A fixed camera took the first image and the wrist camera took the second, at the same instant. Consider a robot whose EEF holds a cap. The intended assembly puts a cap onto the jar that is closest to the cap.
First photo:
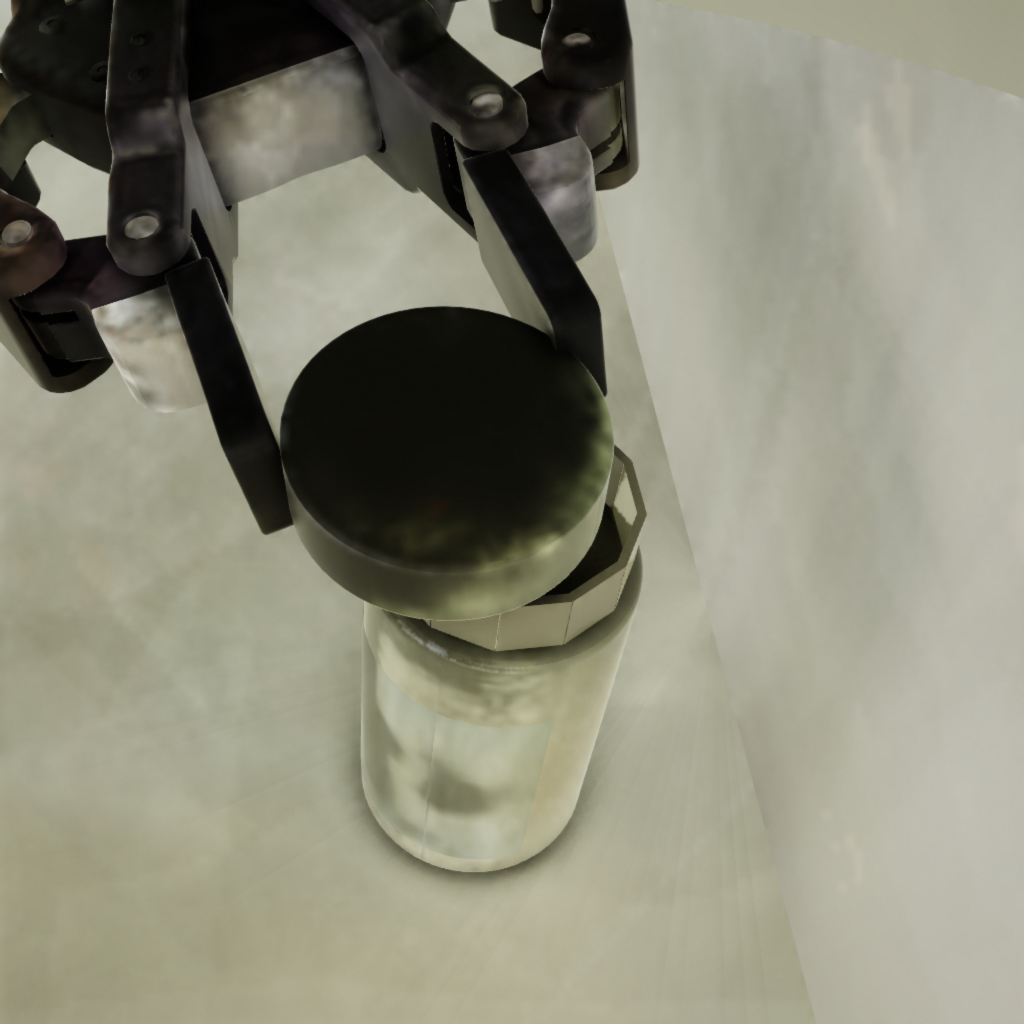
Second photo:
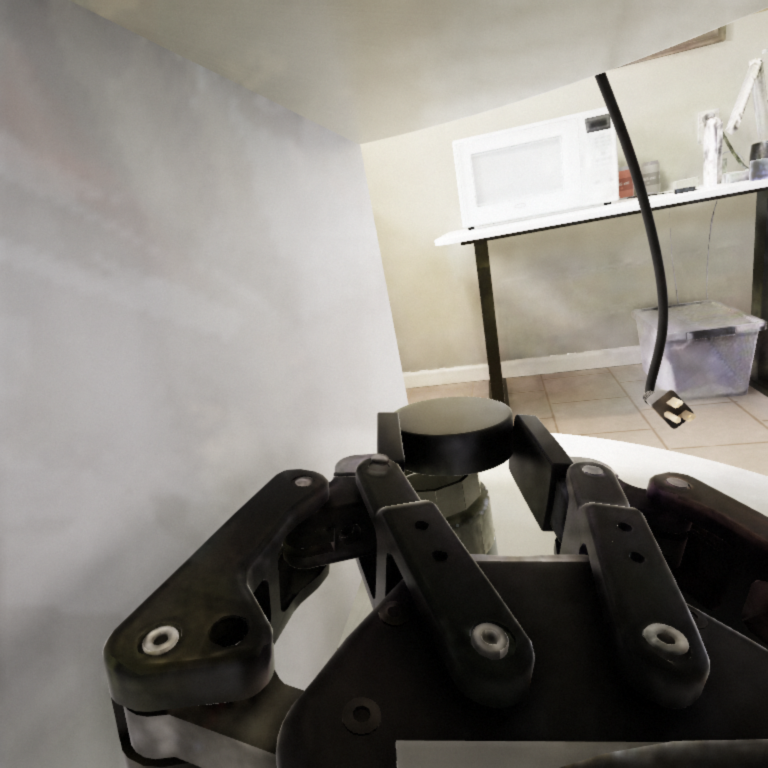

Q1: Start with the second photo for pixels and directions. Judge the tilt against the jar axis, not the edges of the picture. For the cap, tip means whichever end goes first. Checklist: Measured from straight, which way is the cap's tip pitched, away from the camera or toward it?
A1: The tip is pitched 3° toward the camera.
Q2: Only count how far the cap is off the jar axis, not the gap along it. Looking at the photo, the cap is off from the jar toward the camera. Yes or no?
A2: Yes
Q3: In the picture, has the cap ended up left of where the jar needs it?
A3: No
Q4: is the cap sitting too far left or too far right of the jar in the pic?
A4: too far right
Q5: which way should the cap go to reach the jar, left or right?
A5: left
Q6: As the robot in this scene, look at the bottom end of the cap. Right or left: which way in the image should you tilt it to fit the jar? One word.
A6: right
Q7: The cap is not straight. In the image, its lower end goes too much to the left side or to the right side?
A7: left
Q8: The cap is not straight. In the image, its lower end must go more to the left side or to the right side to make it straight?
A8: right
